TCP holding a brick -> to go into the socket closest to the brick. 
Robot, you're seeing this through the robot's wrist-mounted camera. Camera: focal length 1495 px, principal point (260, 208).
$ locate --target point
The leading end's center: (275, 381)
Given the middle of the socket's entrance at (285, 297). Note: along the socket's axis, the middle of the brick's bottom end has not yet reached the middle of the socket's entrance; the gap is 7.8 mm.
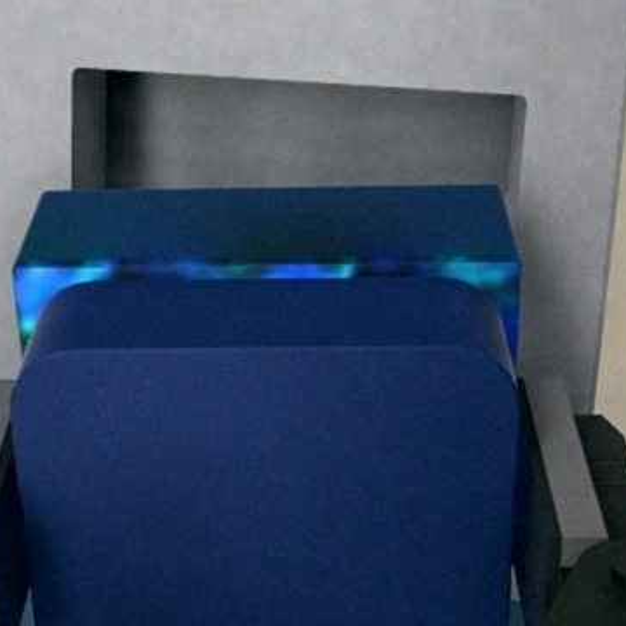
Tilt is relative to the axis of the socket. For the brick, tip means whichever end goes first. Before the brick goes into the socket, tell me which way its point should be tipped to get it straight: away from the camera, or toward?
Away
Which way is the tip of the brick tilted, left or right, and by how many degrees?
Left, 6.6 degrees
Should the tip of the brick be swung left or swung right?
It should be swung right.
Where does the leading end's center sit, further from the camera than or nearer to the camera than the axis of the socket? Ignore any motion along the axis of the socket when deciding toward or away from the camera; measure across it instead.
Further
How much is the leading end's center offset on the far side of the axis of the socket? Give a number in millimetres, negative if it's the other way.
10.3
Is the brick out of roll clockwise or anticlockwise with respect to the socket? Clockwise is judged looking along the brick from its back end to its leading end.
Anticlockwise
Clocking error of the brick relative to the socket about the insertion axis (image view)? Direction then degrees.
CCW 3.5 deg
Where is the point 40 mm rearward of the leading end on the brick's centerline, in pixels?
(268, 554)
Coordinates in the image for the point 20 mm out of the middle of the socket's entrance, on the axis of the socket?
(272, 345)
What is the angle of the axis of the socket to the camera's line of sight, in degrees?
19.8 degrees
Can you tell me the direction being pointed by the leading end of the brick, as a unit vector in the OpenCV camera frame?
[0.03, -0.42, 0.91]
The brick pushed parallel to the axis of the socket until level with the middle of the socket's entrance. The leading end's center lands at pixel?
(280, 362)
